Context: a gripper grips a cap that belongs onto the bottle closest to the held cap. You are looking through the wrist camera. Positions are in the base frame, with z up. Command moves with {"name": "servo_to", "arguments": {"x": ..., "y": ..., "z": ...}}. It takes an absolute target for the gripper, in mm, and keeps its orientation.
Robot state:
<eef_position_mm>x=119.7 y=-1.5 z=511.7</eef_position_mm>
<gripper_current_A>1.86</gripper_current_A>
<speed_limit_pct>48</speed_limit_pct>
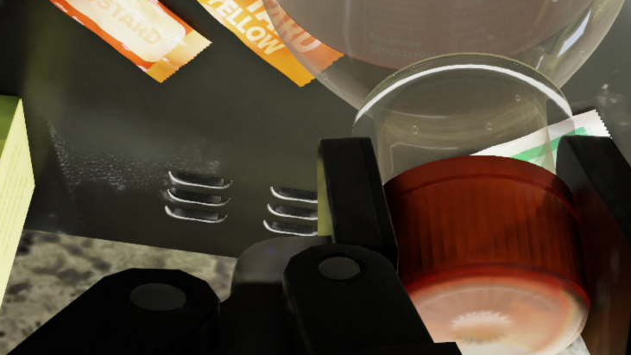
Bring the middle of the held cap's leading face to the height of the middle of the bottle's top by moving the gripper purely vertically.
{"name": "servo_to", "arguments": {"x": 119.7, "y": -1.5, "z": 496.9}}

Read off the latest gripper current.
1.86 A
